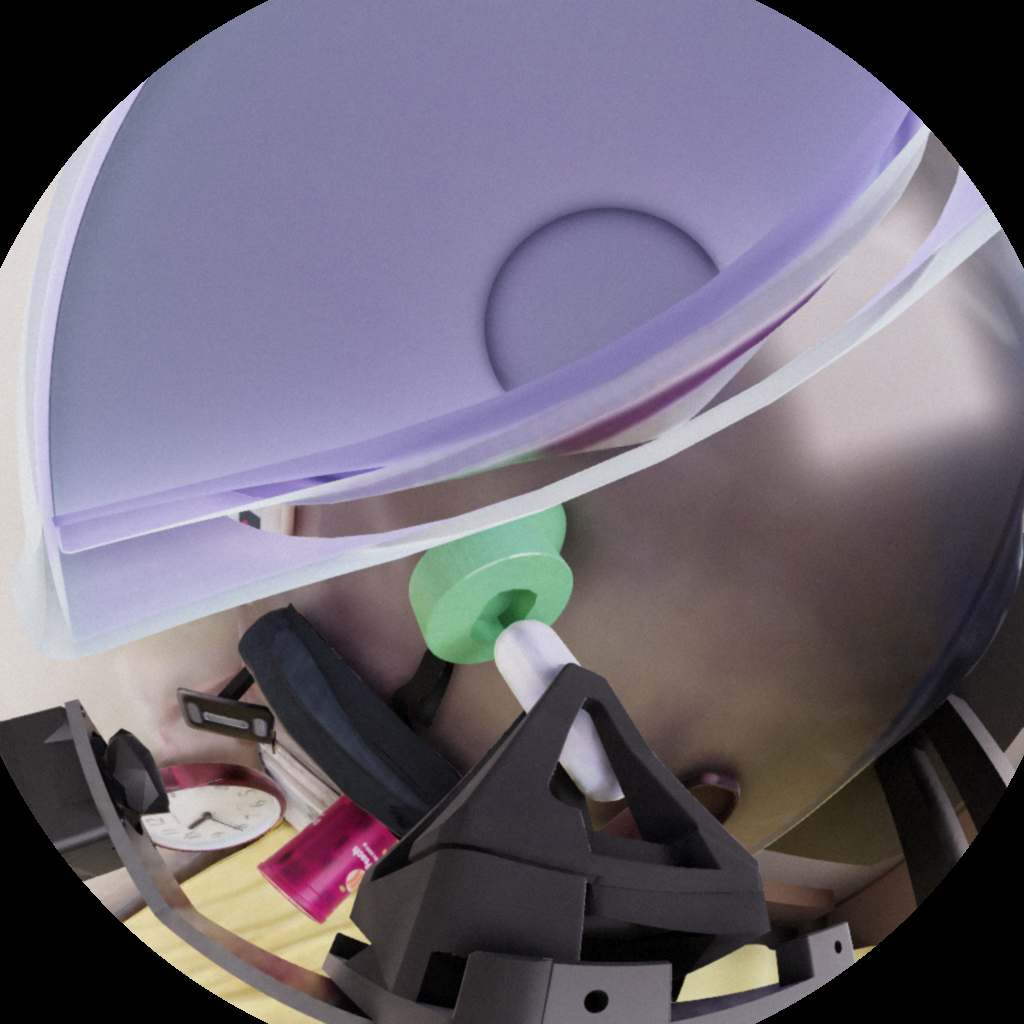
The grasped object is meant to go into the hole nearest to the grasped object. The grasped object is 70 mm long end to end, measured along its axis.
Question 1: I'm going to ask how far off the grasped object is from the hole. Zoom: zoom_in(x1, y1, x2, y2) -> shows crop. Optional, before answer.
zoom_in(440, 520, 710, 790)
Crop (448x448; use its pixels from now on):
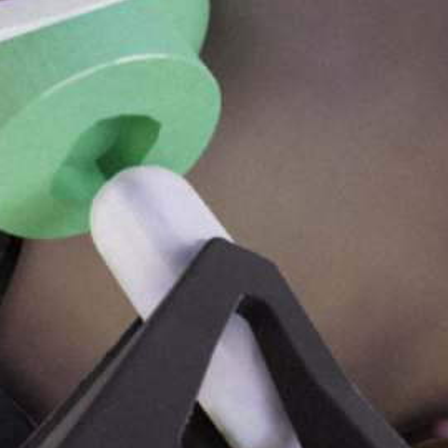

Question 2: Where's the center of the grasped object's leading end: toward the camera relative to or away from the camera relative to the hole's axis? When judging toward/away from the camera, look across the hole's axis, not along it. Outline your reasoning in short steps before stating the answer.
Leading end at [118, 181], hole at [105, 159]
Gap along the axis ≈ 8.1 mm
Pushed straight in, it lands at [103, 154]
Its miss has a component of 5.6 px toward the camera
Scale that way ≈ 2.38 px/mm
Offset = 5.6 / 2.38 = 2.4 mm
So: Toward

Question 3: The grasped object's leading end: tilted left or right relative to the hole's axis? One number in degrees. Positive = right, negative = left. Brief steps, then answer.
Leading end at [118, 181]
50 mm back along its center line: [254, 371]
If it were straight, that would be at [238, 378]
The difference has a component of 17.0 px right
At about 5.46 px/mm, that's 17.0 / 5.46 = 3.1 mm
Its back end leans asin(3.1 / 50) = 4° that way, so its leading end points left
So: -4

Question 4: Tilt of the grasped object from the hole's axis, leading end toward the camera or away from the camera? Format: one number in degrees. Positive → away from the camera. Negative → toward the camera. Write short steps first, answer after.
Leading end at [118, 181]
50 mm back along its center line: [254, 371]
If it were straight, that would be at [238, 378]
The difference has a component of 3.1 px away from the camera
At about 0.87 px/mm, that's 3.1 / 0.87 = 3.6 mm
Its back end leans asin(3.6 / 50) = 4° that way, so its leading end points toward the camera
So: -4

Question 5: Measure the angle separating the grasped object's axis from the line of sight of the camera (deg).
64 deg

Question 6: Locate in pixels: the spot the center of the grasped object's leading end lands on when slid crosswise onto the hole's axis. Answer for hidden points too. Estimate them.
[121, 186]

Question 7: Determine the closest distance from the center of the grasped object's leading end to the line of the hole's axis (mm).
2.4 mm
